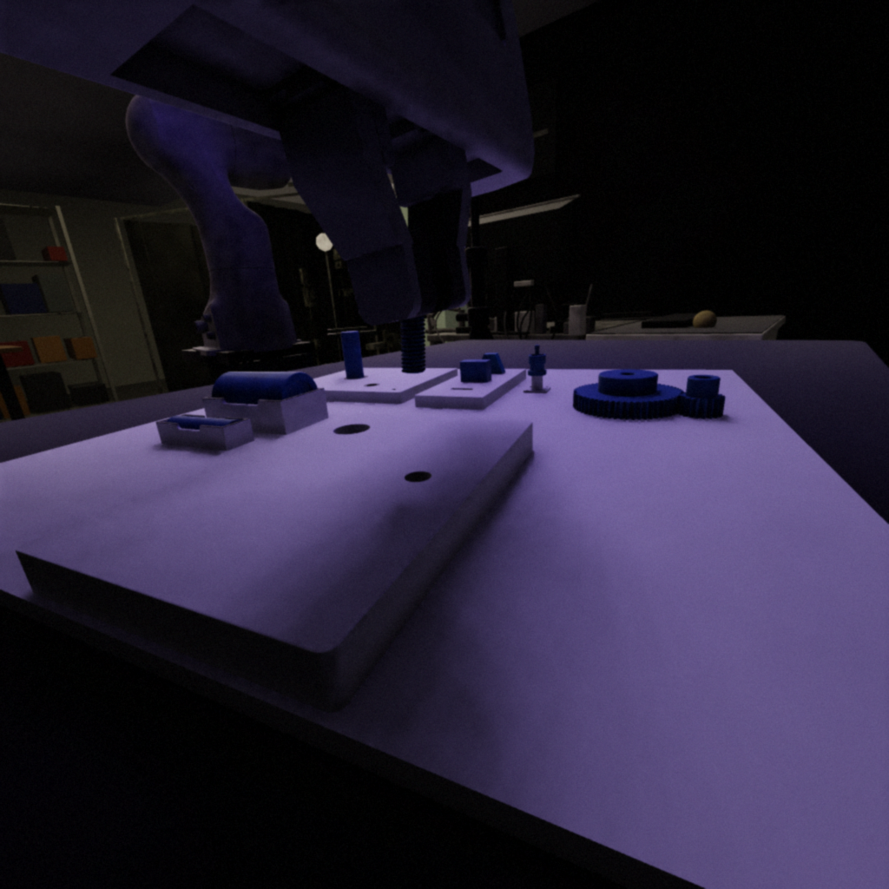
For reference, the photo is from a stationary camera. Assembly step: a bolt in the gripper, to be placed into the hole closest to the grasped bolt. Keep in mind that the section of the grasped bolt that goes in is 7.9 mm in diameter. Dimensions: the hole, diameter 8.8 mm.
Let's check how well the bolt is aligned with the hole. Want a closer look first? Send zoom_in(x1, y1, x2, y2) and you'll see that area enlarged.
zoom_in(320, 300, 540, 520)
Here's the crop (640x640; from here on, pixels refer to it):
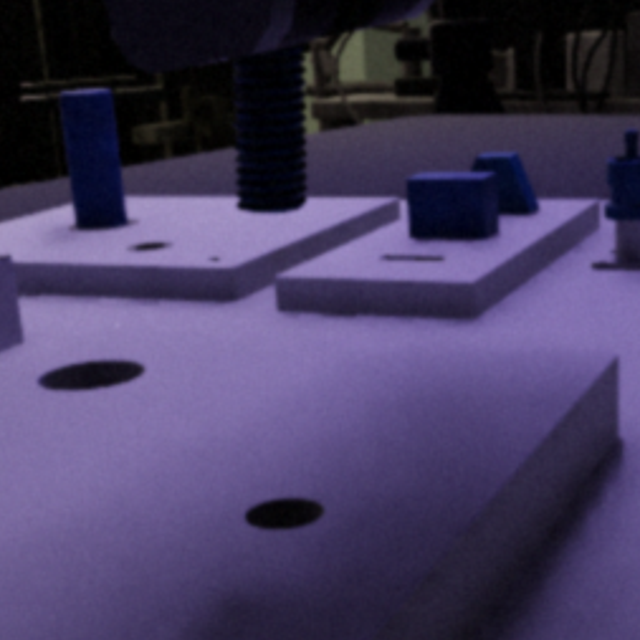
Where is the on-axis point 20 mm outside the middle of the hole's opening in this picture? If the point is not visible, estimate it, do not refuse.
(269, 344)
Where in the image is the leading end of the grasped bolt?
(271, 206)
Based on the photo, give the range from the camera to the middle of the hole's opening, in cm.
14.6 cm
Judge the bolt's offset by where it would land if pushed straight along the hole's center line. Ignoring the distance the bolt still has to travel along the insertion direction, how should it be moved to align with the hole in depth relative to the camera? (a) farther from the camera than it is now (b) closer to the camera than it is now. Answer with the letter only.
b
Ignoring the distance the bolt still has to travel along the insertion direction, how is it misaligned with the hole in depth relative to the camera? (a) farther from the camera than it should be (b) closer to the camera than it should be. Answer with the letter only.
a
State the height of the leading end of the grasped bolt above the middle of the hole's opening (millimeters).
34.1 mm
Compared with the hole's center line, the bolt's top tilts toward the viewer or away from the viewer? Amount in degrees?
Toward, 4°
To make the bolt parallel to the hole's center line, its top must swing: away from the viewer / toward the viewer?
Away
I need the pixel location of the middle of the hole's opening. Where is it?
(284, 512)
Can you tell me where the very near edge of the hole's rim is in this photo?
(285, 527)
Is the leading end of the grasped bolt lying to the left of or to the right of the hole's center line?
Right
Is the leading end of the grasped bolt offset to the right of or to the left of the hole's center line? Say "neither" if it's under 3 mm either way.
neither
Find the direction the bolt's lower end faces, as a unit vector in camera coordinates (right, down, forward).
[-0.01, 0.93, 0.37]
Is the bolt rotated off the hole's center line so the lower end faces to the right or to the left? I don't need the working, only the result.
Left
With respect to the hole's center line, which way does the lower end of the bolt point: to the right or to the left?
Left
